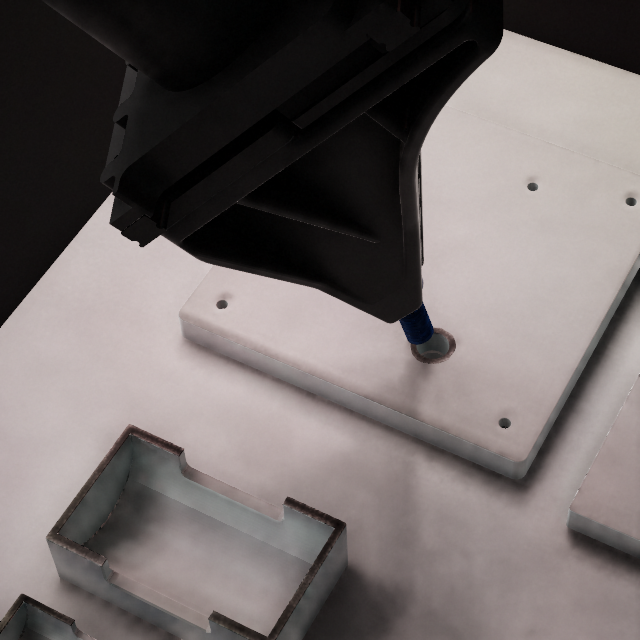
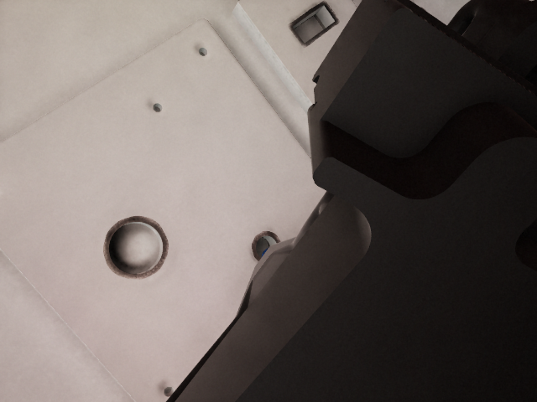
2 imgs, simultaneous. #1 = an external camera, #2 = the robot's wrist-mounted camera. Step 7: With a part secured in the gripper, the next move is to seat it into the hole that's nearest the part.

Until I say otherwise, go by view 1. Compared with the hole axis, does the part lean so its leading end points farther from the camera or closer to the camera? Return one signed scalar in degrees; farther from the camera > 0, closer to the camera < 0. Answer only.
-3.2

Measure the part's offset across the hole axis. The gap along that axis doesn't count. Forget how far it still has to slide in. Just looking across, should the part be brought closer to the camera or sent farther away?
farther away

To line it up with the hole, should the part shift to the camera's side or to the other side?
the other side

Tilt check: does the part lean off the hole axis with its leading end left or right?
right

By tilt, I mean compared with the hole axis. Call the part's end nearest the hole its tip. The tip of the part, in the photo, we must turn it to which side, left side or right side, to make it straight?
left

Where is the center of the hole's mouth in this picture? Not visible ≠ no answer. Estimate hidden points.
(432, 345)

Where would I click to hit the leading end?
(420, 333)

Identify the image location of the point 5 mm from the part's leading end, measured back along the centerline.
(415, 322)

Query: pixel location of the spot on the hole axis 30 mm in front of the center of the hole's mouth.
(434, 280)

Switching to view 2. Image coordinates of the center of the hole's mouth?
(267, 247)

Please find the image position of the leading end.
(271, 256)

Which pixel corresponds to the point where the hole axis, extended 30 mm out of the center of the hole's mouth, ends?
(299, 246)

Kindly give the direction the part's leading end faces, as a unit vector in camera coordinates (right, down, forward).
[-0.20, -0.11, 0.97]

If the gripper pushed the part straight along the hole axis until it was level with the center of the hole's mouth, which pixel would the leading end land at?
(265, 256)

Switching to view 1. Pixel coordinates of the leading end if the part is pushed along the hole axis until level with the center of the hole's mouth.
(420, 347)
